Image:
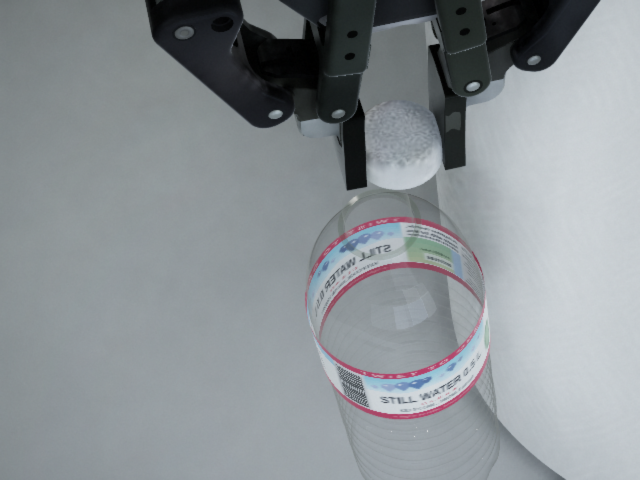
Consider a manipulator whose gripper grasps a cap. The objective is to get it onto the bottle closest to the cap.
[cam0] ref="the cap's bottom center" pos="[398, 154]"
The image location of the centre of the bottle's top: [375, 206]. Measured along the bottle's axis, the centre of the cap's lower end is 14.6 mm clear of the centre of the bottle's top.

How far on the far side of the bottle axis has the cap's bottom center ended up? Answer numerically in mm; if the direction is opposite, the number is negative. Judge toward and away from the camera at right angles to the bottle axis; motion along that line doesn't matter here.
8.1
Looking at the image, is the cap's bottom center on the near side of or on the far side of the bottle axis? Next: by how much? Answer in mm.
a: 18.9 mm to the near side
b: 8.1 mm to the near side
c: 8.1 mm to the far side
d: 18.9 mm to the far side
c
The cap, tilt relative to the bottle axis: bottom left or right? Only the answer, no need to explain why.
Left
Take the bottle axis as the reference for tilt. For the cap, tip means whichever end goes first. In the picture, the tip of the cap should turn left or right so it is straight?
right
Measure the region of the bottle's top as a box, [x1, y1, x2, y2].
[341, 177, 409, 235]
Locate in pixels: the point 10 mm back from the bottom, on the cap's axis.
[397, 135]
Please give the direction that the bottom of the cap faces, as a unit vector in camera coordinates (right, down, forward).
[0.06, 0.55, 0.84]
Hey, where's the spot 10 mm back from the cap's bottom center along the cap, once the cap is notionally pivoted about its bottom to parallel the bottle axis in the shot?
[395, 136]
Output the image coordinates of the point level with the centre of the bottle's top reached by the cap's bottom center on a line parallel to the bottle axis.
[403, 179]
